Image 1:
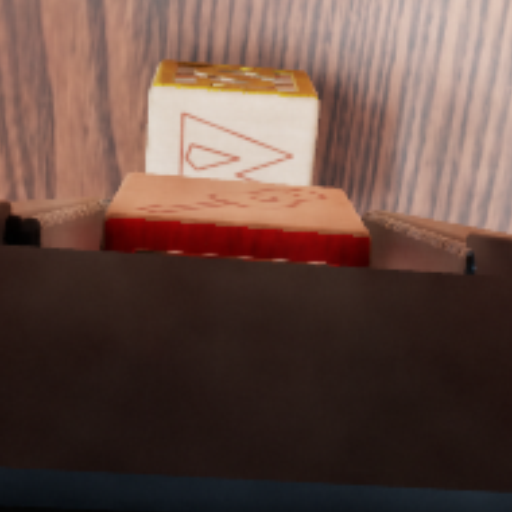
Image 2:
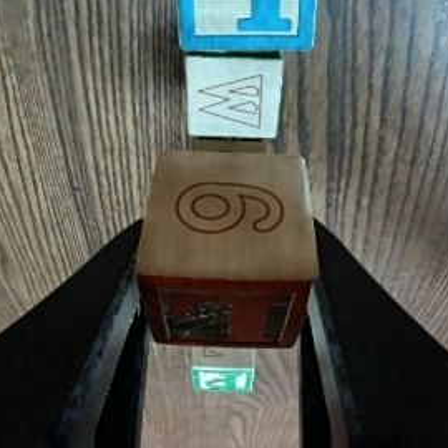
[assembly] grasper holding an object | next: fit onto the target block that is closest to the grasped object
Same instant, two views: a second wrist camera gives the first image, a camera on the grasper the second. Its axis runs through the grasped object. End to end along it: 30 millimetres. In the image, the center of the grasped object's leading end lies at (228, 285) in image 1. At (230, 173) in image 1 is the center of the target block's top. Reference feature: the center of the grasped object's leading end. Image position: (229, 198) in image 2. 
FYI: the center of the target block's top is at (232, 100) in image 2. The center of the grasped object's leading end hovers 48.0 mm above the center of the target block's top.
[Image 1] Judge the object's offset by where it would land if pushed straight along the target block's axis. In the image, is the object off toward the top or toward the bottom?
Bottom
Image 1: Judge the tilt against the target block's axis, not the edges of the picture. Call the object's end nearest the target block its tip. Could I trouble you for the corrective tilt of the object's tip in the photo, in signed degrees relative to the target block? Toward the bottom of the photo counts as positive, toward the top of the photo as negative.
-5.0°
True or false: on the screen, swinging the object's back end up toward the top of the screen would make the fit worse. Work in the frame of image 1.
True
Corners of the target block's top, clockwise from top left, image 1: (149, 83), (321, 96), (306, 259), (141, 248)
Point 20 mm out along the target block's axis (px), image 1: (230, 204)
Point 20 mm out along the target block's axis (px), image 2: (231, 137)
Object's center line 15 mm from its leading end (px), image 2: (227, 254)
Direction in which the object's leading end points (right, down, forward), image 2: [0.02, -0.62, 0.78]
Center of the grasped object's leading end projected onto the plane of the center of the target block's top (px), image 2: (233, 90)
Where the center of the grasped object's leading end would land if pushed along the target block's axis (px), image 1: (227, 193)
